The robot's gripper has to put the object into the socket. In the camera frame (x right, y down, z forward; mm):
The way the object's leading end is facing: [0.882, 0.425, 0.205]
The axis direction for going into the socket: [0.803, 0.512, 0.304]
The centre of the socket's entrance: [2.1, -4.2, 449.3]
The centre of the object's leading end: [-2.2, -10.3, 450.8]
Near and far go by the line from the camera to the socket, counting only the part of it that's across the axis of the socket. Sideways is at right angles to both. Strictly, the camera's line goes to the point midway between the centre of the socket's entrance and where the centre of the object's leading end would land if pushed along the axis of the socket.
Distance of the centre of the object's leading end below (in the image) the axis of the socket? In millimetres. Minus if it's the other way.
-2.8
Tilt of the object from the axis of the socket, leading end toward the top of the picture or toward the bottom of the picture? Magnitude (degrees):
7° up
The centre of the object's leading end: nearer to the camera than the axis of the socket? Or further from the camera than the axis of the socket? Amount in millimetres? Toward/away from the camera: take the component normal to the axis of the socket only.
3.5 mm further
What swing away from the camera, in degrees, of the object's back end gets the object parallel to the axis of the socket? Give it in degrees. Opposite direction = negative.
-6
